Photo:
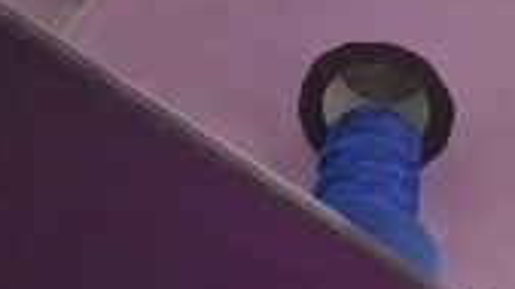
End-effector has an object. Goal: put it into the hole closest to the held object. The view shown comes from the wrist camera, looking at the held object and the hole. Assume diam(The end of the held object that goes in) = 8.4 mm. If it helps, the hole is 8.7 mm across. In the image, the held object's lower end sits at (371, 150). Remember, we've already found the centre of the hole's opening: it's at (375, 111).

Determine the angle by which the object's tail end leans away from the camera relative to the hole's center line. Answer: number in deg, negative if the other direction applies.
-2
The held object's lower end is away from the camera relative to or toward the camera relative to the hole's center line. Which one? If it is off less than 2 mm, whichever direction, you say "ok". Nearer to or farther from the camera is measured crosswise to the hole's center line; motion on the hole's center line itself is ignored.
away
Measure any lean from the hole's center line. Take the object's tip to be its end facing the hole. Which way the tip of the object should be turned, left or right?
It should be turned to the right.
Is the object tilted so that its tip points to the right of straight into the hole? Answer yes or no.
no
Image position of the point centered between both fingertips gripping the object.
(356, 288)
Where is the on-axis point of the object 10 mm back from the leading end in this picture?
(365, 209)
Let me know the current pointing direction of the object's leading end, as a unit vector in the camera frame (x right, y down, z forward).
[0.07, -0.51, 0.86]
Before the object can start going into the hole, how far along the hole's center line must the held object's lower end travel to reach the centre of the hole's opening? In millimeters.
1 mm
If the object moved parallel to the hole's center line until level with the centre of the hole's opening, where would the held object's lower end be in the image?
(372, 144)
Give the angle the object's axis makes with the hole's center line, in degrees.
3°
